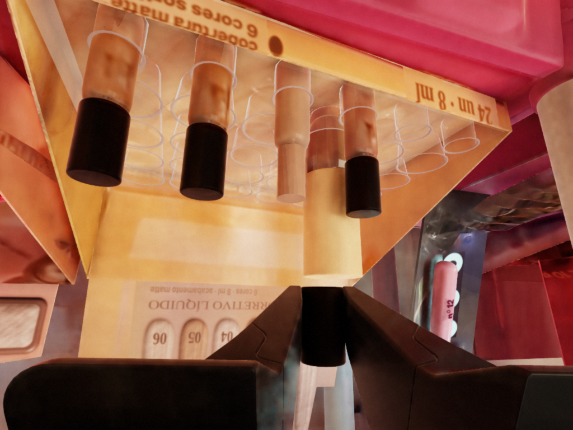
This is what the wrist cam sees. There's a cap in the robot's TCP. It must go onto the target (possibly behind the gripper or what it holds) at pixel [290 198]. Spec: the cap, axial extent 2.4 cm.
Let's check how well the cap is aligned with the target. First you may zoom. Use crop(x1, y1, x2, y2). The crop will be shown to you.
crop(190, 170, 450, 430)
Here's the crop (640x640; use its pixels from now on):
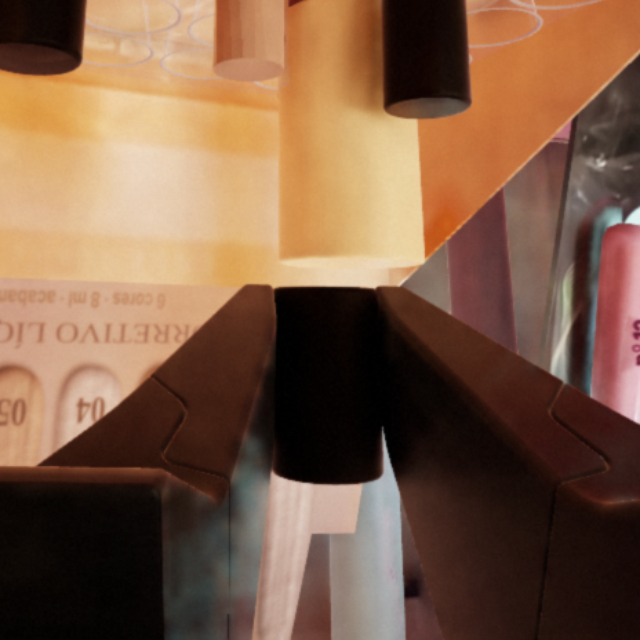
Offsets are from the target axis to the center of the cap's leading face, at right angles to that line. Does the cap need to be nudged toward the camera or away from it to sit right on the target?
Away from it
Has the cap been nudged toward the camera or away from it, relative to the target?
Toward it
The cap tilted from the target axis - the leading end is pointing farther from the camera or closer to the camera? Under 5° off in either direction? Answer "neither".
neither
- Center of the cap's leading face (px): (324, 288)
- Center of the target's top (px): (248, 70)
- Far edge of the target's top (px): (249, 81)
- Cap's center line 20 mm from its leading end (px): (327, 442)
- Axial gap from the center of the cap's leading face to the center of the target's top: 32.6 mm
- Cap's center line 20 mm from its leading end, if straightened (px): (327, 443)
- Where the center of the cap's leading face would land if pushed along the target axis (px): (320, 67)
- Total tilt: 1°
